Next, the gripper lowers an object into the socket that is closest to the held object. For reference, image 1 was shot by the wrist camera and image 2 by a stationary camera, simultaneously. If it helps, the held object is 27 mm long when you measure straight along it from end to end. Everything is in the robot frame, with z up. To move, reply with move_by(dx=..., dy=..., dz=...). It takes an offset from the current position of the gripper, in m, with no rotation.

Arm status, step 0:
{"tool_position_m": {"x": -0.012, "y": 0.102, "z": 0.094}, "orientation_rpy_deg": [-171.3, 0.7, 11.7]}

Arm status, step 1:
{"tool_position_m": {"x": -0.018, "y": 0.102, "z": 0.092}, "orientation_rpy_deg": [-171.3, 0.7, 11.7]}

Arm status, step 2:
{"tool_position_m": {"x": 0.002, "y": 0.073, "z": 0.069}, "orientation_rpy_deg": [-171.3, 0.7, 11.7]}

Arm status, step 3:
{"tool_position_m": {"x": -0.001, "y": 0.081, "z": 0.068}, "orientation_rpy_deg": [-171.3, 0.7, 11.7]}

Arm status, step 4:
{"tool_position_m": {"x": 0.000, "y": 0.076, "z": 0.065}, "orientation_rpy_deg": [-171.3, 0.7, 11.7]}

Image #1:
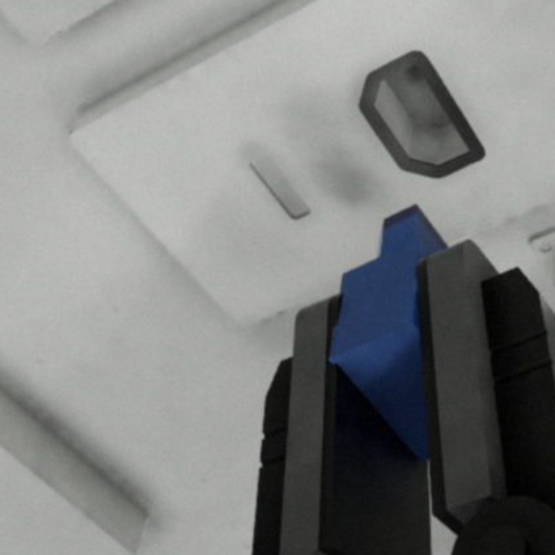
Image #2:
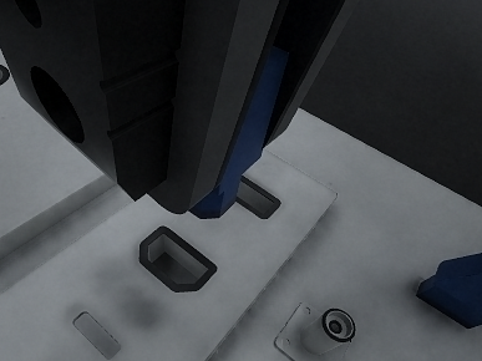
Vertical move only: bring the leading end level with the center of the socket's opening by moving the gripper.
move_by(dx=0.000, dy=0.000, dz=-0.031)

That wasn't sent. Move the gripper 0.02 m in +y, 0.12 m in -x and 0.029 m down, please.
move_by(dx=-0.120, dy=0.020, dz=-0.029)
